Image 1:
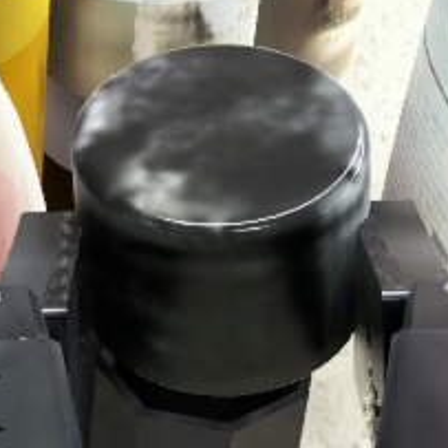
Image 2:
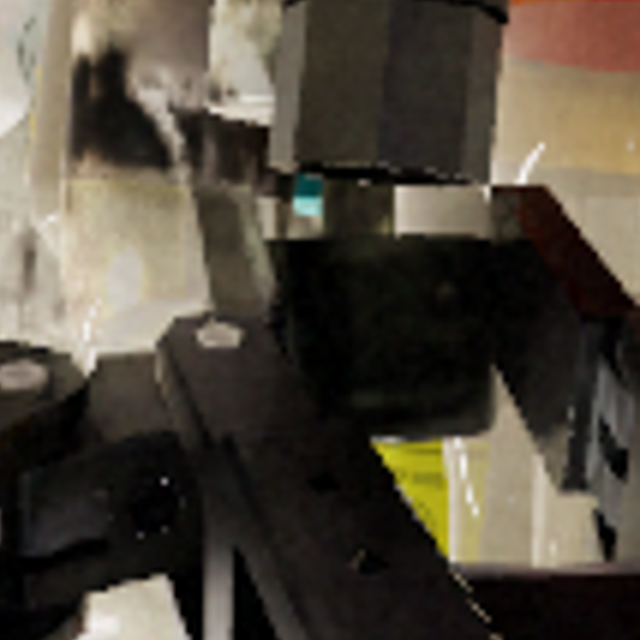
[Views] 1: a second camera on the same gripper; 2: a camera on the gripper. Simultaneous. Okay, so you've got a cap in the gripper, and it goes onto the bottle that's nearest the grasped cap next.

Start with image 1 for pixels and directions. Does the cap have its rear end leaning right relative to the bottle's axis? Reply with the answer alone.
no
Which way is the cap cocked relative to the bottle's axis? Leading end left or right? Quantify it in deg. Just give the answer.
7° right
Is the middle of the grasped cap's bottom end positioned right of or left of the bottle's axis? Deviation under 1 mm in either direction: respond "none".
right
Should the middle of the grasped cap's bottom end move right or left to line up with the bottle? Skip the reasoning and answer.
left
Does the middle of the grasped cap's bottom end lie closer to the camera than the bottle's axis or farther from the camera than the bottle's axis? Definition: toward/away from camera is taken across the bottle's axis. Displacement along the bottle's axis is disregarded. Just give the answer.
farther
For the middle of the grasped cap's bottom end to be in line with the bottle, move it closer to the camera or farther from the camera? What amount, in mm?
1 mm closer
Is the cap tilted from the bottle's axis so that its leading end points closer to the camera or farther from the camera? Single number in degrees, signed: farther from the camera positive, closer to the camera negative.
+3
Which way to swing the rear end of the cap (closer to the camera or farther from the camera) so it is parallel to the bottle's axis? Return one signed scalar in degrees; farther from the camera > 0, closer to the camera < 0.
+3
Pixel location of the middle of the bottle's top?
(207, 343)
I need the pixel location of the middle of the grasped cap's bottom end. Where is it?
(225, 288)
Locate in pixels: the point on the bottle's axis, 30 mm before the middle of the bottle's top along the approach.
(231, 149)
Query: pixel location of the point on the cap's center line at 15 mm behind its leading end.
(222, 193)
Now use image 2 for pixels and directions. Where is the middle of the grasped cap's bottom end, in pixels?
(358, 241)
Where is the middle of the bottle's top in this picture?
(376, 175)
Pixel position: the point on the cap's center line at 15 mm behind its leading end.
(363, 359)
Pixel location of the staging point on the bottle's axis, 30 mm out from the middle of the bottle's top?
(356, 409)
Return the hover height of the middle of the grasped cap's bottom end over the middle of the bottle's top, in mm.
9
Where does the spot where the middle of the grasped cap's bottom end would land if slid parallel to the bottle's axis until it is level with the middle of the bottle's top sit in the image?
(364, 174)
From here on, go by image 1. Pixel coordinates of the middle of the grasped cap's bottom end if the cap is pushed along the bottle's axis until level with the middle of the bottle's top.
(218, 340)
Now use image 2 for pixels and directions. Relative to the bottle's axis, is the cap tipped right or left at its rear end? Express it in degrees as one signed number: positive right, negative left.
+7
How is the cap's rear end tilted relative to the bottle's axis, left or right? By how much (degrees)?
7° right
